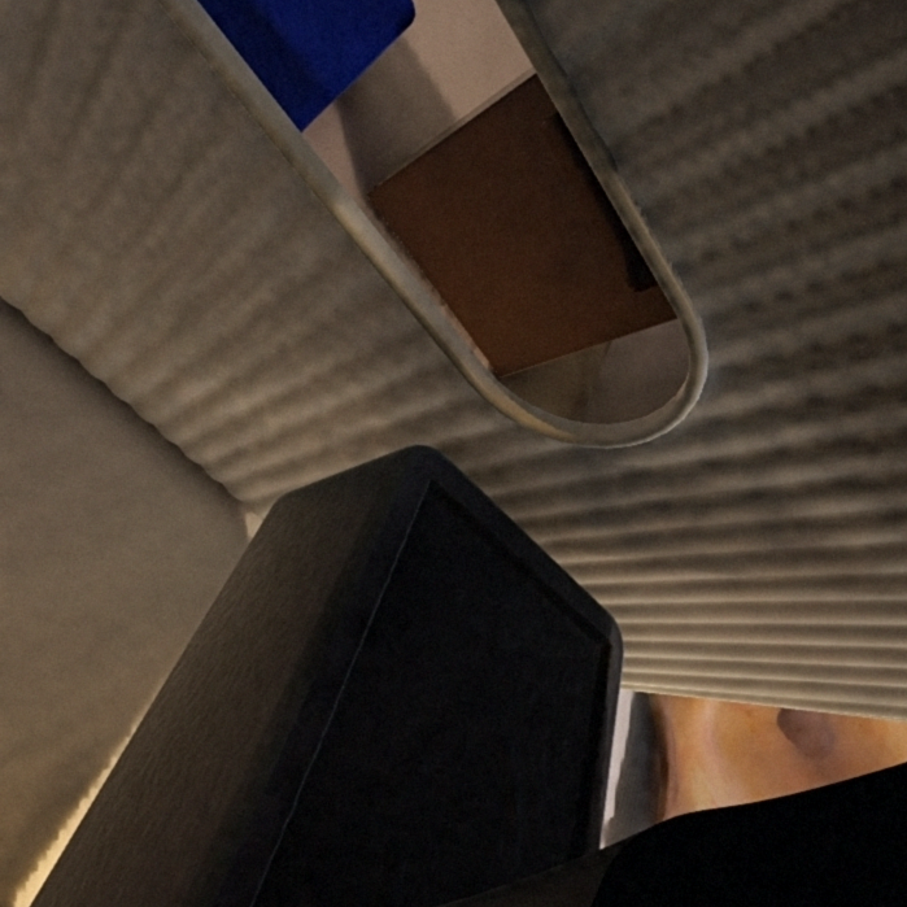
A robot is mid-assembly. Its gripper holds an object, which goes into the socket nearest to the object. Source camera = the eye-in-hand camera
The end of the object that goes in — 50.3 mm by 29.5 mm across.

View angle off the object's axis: 61.8°
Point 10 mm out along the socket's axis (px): (635, 204)
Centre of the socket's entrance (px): (643, 188)
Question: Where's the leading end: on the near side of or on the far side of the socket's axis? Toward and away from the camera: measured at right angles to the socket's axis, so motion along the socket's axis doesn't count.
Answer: Far side
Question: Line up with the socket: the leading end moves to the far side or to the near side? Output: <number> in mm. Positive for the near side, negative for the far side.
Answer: 6.6
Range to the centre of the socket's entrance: 17.9 cm
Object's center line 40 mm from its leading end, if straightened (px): (321, 848)
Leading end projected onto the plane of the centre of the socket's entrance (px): (634, 211)
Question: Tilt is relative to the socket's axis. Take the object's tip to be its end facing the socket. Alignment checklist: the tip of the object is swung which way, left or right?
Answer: left
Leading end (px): (465, 555)
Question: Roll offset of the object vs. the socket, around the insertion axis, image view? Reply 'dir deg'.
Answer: ccw 2.1
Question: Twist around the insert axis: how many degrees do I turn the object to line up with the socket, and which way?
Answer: 2.1°, clockwise
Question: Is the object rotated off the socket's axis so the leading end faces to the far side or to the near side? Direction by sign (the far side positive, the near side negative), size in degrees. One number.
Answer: 0.0
